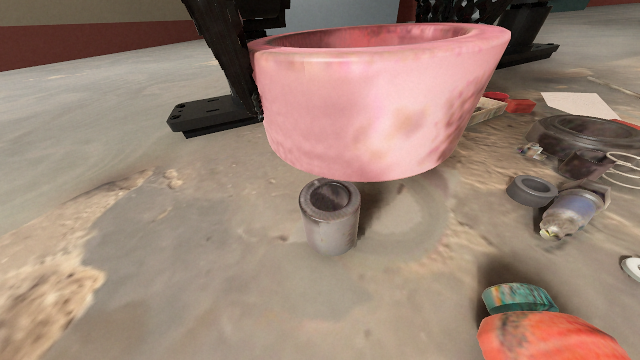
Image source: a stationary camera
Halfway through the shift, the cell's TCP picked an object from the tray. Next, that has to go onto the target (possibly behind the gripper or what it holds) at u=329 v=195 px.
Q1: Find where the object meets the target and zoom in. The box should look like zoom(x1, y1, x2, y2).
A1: zoom(170, 0, 480, 310)
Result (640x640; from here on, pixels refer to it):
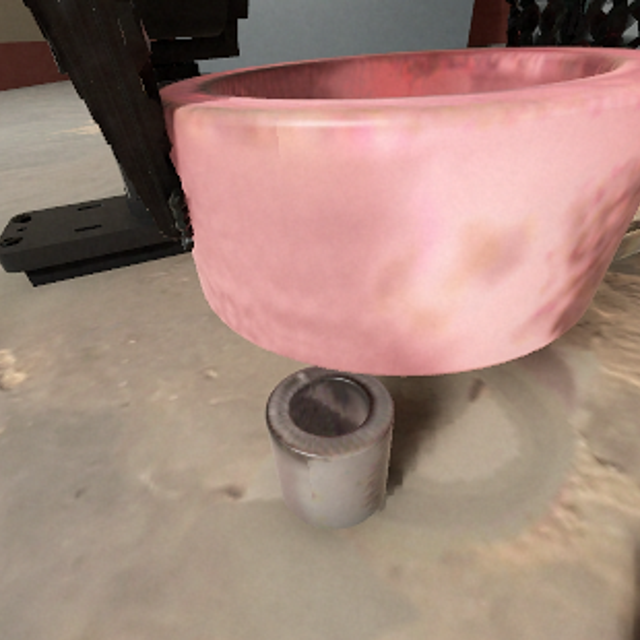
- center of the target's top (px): (328, 403)
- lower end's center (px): (383, 256)
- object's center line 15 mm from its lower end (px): (389, 173)
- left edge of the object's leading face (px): (210, 258)
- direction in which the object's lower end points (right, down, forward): [0.06, 0.74, 0.67]
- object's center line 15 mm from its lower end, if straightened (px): (388, 172)
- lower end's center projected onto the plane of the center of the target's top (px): (376, 359)
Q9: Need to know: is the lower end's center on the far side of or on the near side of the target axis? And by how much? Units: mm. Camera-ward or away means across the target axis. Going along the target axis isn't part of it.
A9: 15.2 mm to the far side
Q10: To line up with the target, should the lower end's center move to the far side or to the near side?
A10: near side
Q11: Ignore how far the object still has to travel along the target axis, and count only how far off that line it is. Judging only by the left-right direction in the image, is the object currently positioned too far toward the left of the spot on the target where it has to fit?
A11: No
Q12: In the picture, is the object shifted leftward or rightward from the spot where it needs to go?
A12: It's shifted rightward.
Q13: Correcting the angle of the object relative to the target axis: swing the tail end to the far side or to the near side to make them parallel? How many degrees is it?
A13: 1° to the far side
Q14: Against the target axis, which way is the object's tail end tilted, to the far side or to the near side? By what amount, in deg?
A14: 1° to the near side
